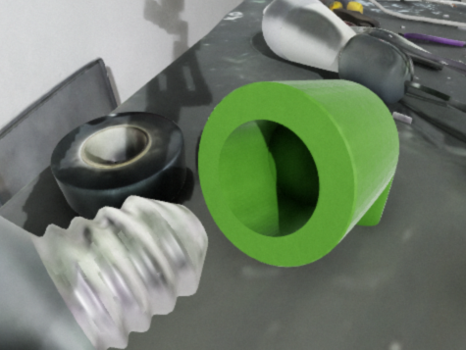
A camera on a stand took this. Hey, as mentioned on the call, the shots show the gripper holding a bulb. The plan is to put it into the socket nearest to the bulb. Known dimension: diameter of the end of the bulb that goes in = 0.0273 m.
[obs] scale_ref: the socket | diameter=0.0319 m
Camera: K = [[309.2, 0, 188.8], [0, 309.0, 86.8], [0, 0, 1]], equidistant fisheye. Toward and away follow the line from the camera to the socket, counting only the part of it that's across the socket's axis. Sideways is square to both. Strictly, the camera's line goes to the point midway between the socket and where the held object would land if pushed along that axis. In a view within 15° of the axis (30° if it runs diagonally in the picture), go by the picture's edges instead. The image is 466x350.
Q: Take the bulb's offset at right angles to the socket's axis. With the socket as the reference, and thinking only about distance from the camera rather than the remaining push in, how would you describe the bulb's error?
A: Closer to the camera than the target
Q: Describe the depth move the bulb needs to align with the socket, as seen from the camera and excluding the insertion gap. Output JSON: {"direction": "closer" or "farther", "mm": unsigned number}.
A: {"direction": "farther", "mm": 13.5}
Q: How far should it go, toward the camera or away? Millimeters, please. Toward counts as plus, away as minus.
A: -13.5 mm
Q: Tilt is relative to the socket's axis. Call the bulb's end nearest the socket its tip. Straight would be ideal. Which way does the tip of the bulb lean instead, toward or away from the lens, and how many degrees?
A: Toward the lens, 9°
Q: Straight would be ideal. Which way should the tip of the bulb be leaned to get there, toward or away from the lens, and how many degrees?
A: Away from the lens, 9°
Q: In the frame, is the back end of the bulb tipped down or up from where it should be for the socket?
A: down
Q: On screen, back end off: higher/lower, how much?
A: Lower, 10°
